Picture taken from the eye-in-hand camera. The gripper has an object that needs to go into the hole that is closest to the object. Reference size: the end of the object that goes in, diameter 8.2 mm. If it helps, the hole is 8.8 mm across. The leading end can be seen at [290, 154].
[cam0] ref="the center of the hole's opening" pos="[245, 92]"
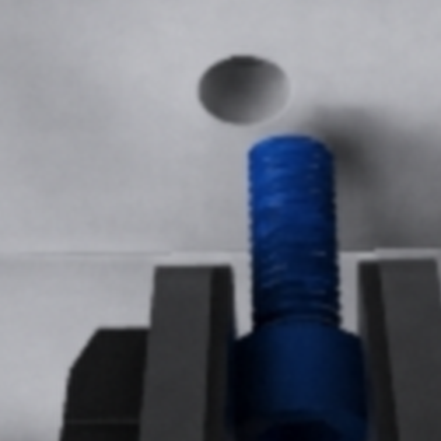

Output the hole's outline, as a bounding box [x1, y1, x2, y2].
[199, 57, 291, 125]
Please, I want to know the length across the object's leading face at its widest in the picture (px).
87 px
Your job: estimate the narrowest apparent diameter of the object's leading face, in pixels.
43 px
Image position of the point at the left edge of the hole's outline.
[199, 92]
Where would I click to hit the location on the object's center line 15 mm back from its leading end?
[295, 297]
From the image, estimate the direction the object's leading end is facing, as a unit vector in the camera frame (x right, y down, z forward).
[-0.02, -0.84, 0.55]
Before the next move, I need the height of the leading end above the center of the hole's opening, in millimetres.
4.4 mm
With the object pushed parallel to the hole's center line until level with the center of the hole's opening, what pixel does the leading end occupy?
[290, 123]
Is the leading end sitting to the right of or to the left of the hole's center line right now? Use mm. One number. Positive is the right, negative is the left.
4.3
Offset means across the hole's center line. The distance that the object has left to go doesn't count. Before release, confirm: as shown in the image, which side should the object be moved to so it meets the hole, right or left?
Left
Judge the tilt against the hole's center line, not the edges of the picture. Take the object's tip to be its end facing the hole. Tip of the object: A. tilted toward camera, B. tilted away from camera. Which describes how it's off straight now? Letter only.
A
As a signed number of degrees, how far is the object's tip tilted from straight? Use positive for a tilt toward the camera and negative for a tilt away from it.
+16.3°
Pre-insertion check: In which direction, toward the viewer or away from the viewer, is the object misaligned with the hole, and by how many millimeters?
Away from the viewer, 4.2 mm
